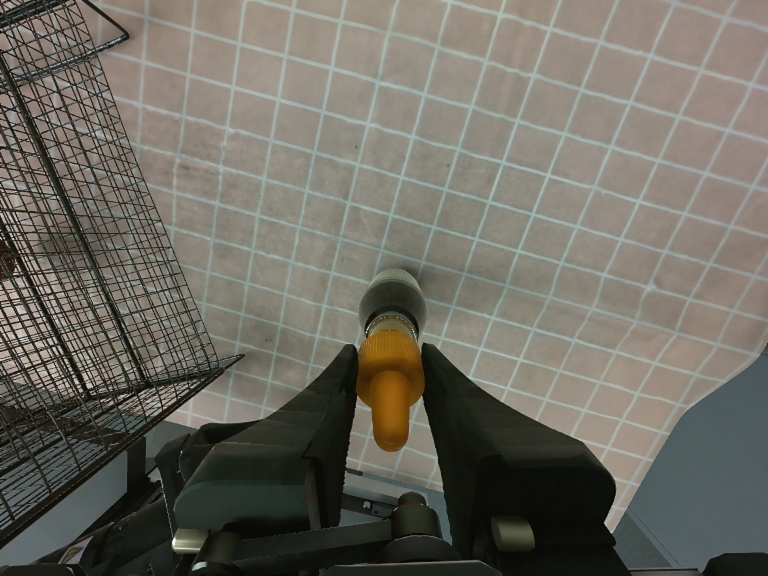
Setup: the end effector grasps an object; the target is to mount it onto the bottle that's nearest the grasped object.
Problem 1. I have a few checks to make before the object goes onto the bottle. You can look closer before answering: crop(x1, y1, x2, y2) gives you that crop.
crop(300, 290, 500, 490)
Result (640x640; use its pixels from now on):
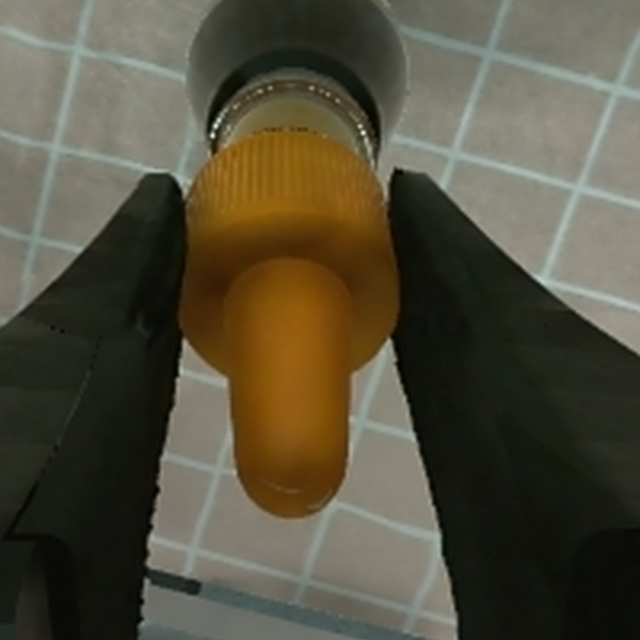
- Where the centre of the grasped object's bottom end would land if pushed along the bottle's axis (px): [286, 202]
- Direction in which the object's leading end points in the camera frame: [0.00, -0.33, 0.94]
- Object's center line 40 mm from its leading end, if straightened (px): [271, 402]
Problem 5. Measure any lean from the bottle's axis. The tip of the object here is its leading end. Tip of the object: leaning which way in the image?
Left
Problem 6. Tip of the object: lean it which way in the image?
Right
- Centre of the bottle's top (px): [287, 201]
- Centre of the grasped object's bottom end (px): [285, 217]
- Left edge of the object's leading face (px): [184, 212]
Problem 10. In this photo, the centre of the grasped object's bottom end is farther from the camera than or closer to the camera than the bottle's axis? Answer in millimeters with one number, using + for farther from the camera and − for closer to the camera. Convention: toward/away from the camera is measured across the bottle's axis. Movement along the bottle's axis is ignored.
0.2
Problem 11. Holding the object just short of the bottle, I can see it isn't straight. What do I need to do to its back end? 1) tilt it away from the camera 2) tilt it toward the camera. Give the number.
2
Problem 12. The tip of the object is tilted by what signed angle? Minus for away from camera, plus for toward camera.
+8°
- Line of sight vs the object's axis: 36°
